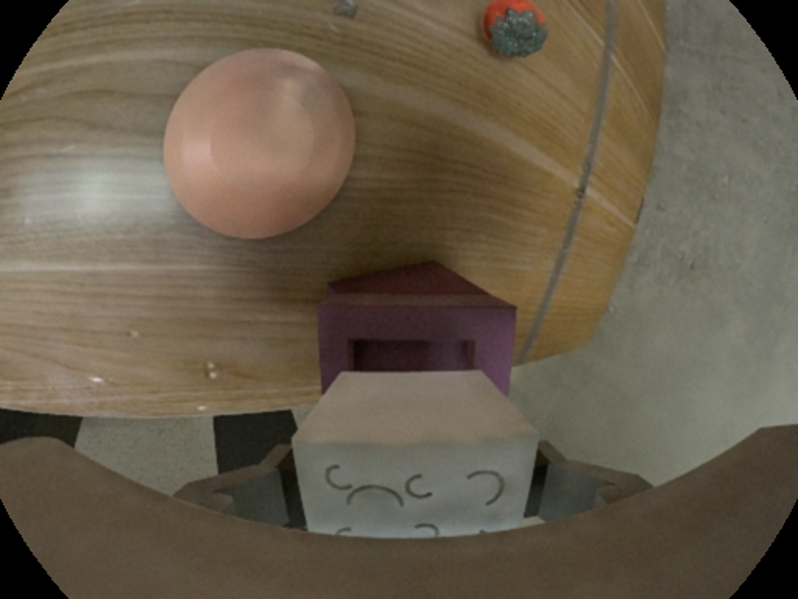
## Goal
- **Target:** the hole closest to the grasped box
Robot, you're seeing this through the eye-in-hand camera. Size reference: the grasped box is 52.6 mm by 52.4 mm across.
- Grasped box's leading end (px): (411, 435)
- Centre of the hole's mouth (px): (410, 398)
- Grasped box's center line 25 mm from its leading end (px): (413, 470)
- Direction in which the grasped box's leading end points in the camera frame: [0.02, -0.04, 1.00]
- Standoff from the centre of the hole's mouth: 24.4 mm
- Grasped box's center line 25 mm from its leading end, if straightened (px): (413, 476)
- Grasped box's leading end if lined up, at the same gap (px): (412, 426)
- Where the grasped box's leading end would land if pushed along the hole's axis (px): (410, 406)

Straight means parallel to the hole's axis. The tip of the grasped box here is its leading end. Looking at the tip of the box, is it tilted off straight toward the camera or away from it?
Away

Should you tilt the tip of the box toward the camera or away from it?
toward

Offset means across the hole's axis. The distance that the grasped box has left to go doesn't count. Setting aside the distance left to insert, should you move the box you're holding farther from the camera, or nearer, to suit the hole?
Nearer

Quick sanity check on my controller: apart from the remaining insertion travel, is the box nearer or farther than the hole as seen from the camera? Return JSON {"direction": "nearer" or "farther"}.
{"direction": "farther"}

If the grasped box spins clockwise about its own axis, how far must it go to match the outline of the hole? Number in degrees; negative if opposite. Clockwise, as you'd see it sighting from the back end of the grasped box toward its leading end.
+1

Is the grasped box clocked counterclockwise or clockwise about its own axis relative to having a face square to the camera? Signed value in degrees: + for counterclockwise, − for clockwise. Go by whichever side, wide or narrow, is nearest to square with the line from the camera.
-2
